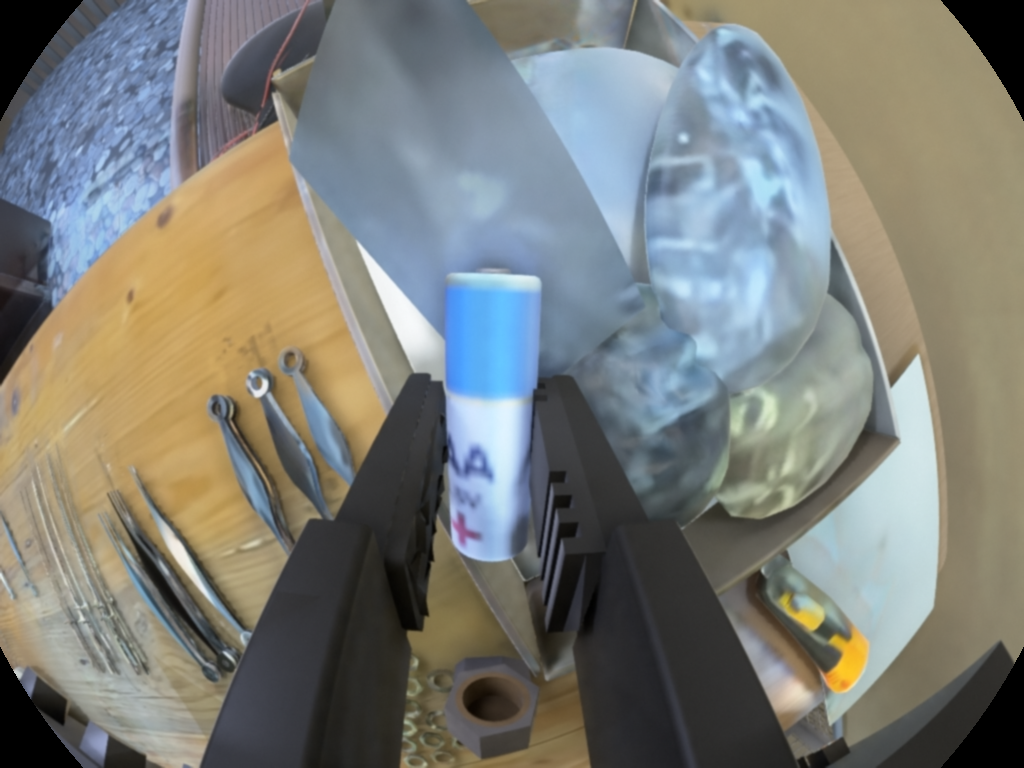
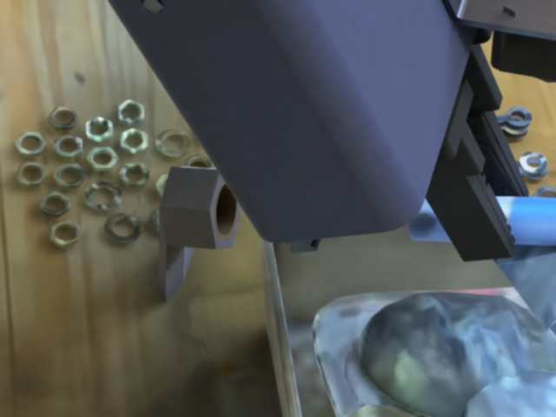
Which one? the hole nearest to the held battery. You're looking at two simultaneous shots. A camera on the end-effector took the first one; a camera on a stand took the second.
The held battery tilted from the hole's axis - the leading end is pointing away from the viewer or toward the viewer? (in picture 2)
away
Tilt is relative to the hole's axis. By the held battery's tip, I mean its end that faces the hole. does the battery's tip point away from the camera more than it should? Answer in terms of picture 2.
yes
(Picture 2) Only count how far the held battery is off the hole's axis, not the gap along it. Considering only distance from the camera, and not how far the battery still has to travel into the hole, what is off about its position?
It is too close to the camera
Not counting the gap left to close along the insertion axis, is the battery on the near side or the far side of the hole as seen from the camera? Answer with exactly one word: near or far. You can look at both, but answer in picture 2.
near
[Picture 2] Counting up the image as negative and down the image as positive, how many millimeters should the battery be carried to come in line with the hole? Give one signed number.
+1.8 mm
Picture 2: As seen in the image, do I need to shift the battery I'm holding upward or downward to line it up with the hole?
downward
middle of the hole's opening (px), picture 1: (492, 698)
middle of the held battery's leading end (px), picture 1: (489, 541)
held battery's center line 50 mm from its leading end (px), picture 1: (494, 275)
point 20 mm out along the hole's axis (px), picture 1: (492, 661)
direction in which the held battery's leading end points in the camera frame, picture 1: [-0.03, 0.96, 0.28]
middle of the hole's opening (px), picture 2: (226, 209)
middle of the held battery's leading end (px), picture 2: (413, 217)
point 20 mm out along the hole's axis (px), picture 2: (284, 213)
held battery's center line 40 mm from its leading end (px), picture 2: (541, 222)
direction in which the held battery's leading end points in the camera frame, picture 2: [-0.93, -0.03, 0.38]
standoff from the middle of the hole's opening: 63.0 mm
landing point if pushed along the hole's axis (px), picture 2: (225, 203)
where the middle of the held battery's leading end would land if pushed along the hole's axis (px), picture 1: (491, 704)
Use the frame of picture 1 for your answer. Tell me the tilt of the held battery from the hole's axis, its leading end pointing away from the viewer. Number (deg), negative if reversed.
3
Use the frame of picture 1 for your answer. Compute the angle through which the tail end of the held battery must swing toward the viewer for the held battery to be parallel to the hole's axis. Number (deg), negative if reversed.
-3
